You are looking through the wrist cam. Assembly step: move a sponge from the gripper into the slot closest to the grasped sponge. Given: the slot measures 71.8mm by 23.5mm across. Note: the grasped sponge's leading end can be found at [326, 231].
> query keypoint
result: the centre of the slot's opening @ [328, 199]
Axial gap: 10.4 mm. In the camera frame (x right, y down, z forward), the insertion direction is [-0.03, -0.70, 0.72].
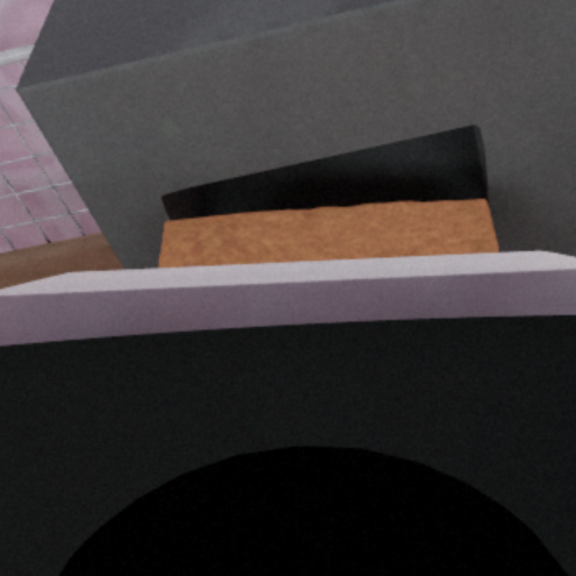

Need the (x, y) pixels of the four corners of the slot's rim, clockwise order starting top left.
[155, 192], [479, 123], [494, 206], [194, 265]

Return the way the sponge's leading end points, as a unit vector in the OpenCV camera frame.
[-0.05, -0.75, 0.66]

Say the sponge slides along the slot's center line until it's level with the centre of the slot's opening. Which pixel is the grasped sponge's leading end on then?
[326, 199]

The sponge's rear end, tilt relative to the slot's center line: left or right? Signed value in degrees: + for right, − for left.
2

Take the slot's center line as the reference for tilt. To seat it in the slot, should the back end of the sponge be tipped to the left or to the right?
left

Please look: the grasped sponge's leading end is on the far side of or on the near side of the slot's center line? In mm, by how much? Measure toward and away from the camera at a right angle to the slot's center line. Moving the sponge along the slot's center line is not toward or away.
0.1 mm to the near side

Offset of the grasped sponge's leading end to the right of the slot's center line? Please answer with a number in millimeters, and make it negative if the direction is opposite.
-0.3

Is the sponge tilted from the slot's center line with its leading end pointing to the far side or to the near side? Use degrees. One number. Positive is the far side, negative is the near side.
-5

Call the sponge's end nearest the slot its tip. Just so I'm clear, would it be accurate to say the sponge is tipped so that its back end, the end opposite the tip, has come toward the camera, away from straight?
No

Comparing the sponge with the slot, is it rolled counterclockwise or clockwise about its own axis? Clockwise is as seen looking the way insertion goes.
clockwise
